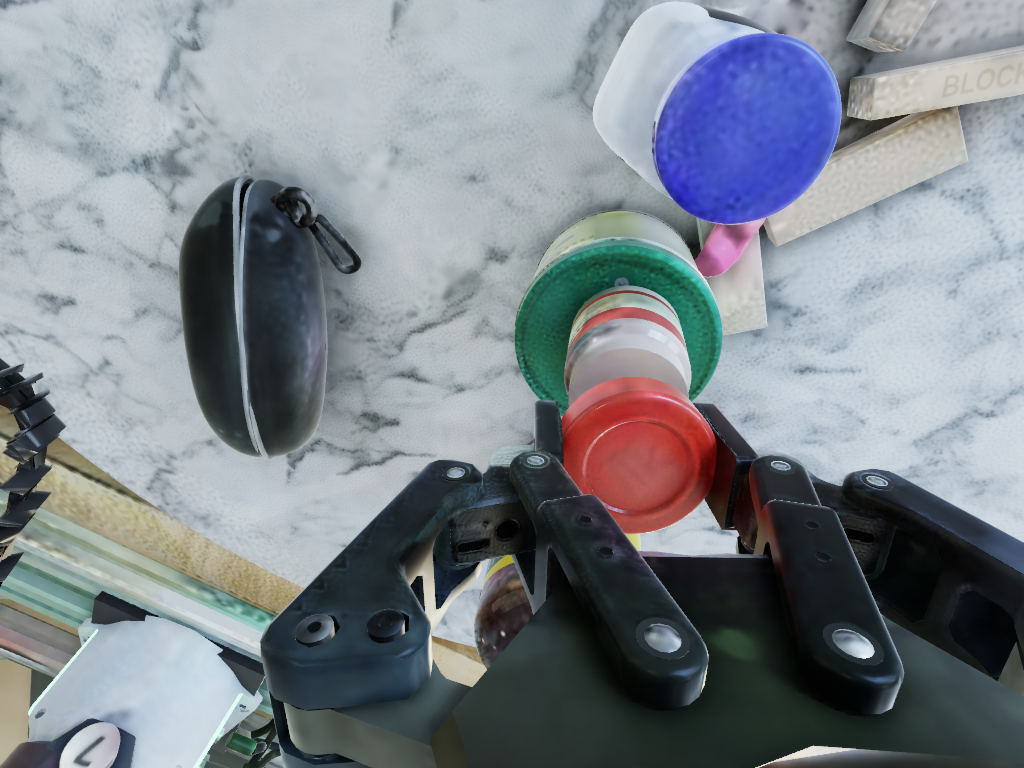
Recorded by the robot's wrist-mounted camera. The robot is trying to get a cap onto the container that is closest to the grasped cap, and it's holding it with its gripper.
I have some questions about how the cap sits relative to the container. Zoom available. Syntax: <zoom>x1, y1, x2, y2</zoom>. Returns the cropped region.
<zoom>470, 320, 720, 570</zoom>
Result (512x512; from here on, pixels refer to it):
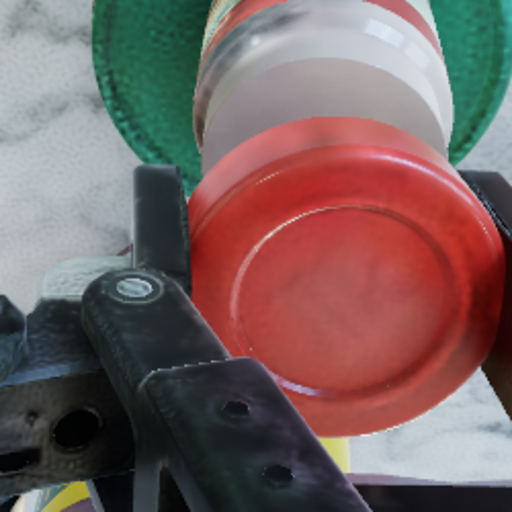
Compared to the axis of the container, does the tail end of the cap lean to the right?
Yes
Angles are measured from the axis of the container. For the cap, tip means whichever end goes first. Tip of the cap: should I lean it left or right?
Right.
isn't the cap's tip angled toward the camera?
no
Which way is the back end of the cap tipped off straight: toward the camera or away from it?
The back end is tipped toward the camera.
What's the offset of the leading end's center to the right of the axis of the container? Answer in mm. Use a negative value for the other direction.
-0.1
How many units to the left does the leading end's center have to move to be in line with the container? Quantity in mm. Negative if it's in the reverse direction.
-0.1
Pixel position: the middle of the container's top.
[321, 165]
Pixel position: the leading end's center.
[325, 257]
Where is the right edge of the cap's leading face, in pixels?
[480, 244]
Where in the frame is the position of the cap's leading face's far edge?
[334, 386]
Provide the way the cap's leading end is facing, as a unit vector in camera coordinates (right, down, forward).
[0.03, -0.35, 0.93]
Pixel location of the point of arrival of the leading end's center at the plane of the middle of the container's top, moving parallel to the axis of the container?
[321, 163]
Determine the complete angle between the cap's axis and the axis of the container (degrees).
12°
